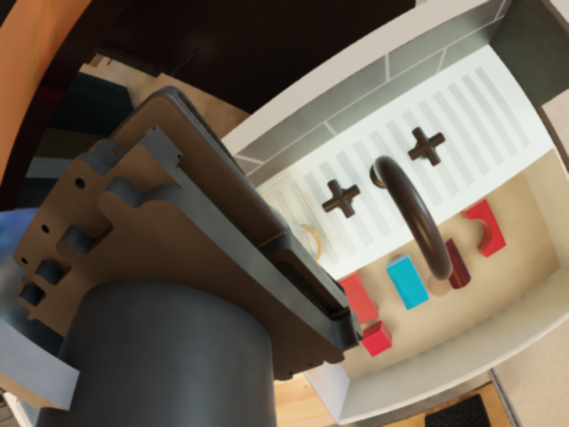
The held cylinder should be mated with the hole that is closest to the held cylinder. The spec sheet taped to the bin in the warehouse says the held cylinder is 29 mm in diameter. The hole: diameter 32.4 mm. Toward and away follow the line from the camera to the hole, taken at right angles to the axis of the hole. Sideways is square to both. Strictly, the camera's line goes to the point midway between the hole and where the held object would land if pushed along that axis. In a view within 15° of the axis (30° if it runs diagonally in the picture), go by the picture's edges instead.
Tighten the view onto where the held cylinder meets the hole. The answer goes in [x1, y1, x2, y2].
[220, 190, 330, 300]
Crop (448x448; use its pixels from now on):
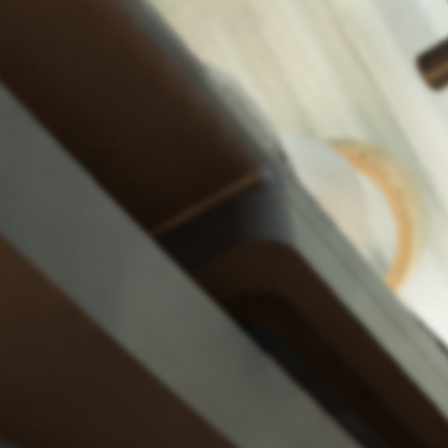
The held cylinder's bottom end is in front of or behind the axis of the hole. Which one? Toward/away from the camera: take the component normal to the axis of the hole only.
In front
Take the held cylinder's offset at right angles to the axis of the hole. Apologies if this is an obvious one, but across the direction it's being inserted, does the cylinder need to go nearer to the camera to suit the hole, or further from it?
further
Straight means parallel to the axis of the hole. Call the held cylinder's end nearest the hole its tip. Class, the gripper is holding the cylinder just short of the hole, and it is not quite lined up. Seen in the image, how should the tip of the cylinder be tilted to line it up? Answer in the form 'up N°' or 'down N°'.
up 8°
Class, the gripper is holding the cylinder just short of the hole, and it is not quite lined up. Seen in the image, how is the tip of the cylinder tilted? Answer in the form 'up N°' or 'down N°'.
down 8°
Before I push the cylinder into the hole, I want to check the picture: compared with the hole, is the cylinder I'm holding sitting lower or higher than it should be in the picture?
higher
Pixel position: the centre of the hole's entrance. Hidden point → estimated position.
(325, 235)
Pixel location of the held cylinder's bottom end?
(296, 213)
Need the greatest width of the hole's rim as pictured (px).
147 px
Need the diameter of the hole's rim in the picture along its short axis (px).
137 px
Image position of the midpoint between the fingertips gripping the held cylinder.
(153, 155)
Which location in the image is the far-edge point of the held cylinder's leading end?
(232, 244)
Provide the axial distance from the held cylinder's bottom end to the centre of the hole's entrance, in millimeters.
32.8 mm
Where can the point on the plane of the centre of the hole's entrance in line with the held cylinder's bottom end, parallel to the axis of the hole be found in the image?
(343, 191)
